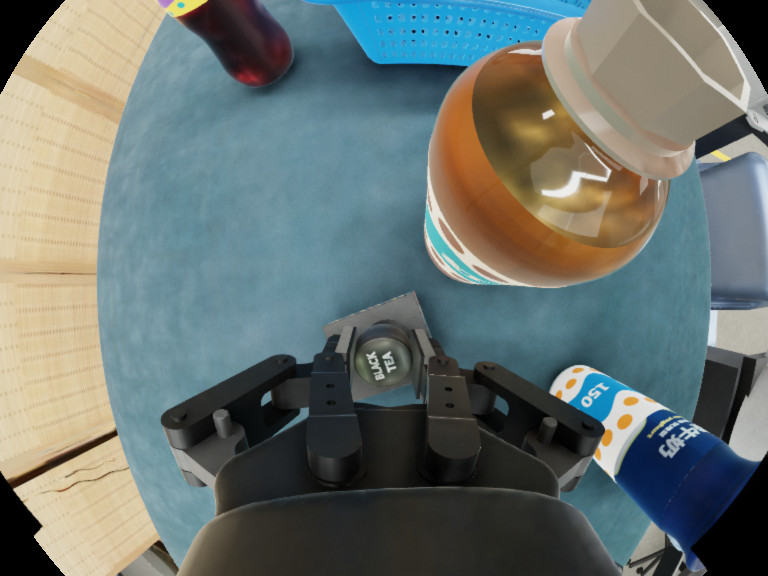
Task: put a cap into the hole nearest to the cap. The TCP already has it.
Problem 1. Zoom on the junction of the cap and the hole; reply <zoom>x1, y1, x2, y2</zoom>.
<zoom>350, 300, 450, 400</zoom>
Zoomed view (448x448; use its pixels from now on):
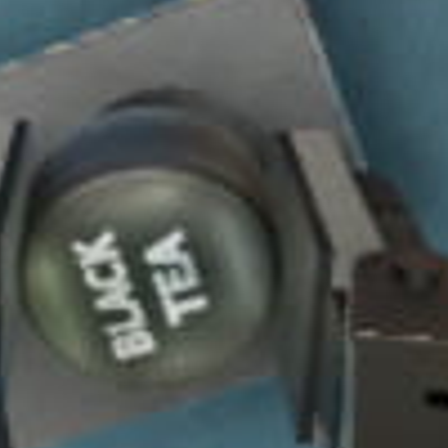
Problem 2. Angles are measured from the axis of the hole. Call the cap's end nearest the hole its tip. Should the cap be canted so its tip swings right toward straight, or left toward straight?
Right
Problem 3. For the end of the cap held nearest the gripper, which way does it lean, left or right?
right
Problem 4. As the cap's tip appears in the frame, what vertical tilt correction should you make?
Tip tilted down
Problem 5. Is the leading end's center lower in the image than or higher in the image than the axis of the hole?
higher
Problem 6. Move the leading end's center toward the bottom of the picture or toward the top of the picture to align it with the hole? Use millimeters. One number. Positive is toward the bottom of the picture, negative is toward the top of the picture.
1.7
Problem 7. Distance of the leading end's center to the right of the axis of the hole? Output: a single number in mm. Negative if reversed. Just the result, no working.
-0.8
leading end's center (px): (148,222)
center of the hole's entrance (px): (171,202)
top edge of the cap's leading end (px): (148,106)
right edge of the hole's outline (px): (288,204)
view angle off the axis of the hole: 13.5°
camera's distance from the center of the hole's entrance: 18.0 cm
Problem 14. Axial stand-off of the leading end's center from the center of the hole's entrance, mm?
Unclear when looking along the axis: about 13 to 32 mm. A side view would settle it.
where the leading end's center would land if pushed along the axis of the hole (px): (166,190)
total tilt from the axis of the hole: 14.1°
